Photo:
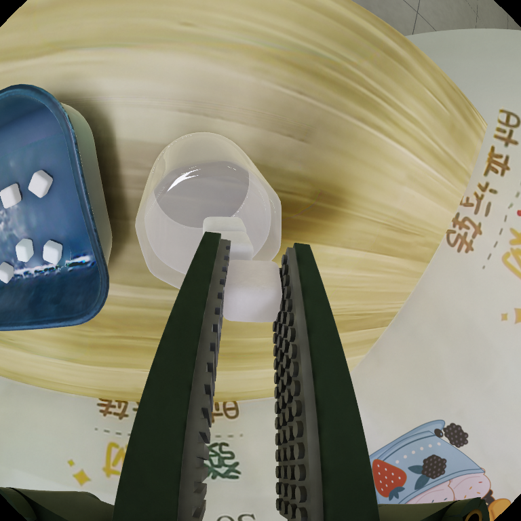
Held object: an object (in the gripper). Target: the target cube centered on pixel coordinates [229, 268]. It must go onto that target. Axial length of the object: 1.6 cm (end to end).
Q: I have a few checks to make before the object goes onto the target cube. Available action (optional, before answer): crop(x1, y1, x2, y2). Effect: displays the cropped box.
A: crop(200, 200, 340, 340)
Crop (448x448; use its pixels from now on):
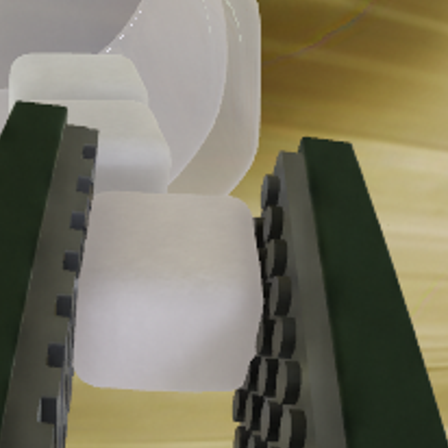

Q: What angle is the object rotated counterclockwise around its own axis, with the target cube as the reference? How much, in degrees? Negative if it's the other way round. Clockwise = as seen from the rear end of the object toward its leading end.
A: 5

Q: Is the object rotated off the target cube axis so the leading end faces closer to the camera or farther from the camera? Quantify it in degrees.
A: 4 degrees farther

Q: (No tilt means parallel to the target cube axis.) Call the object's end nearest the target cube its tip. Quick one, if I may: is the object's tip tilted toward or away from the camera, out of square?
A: Away

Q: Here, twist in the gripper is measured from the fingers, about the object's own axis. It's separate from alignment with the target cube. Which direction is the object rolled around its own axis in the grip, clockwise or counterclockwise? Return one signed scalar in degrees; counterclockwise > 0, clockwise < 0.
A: 5

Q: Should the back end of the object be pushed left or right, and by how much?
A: Right, 14°

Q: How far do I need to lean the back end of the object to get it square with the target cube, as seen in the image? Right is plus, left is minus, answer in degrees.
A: 14°

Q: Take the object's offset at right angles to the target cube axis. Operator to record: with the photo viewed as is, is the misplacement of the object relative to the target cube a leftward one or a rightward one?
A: Rightward

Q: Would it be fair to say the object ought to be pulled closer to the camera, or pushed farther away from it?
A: pulled

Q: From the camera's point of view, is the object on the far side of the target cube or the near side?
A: The far side
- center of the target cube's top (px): [94, 218]
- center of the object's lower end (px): [166, 236]
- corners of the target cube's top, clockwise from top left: [25, 155], [174, 154], [155, 273], [20, 278]
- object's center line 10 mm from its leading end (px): [165, 302]
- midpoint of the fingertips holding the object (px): [168, 241]
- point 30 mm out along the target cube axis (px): [164, 447]
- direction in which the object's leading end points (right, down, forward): [-0.02, -0.55, 0.84]
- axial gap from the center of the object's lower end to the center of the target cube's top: 5 mm
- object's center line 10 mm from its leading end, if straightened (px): [193, 301]
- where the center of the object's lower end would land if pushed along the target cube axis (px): [155, 210]
